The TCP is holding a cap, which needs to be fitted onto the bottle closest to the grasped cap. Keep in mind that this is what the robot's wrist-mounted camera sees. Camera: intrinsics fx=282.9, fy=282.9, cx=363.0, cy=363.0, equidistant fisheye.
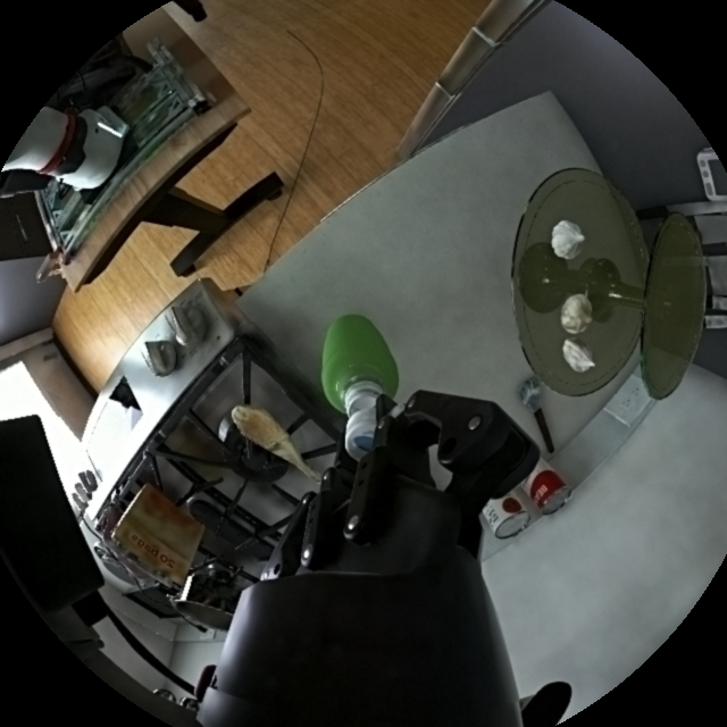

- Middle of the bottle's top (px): [367, 412]
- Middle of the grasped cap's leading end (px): [371, 429]
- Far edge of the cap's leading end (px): [375, 448]
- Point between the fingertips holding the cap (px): [373, 423]
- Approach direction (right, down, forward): [-0.09, -0.32, 0.94]
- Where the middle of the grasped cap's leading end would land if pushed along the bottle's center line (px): [367, 415]
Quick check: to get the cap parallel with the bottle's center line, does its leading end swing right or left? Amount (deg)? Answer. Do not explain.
Left, 6°
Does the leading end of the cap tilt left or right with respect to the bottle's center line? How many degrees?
Right, 6°
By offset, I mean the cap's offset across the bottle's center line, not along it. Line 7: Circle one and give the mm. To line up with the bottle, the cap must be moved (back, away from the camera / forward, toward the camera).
Forward, toward the camera, 2.4 mm
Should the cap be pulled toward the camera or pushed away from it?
pulled
